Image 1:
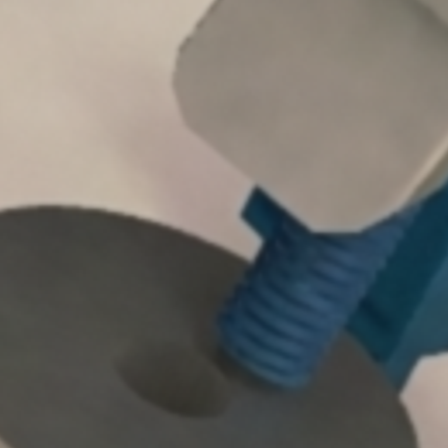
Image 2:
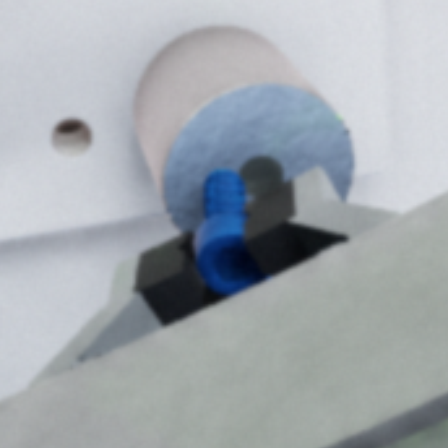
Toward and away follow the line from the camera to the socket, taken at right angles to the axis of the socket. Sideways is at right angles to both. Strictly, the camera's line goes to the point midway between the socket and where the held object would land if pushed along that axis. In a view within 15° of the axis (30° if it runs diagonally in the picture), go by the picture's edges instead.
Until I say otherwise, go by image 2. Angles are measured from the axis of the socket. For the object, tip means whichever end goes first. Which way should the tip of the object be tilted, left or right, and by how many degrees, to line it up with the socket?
Left, 10 degrees
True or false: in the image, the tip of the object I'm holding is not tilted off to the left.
True
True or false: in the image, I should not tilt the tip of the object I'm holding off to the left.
False
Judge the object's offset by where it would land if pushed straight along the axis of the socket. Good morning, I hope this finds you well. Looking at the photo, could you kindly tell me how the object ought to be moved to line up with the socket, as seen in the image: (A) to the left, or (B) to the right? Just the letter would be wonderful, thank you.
B
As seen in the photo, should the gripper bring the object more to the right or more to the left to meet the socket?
It should bring it more to the right.
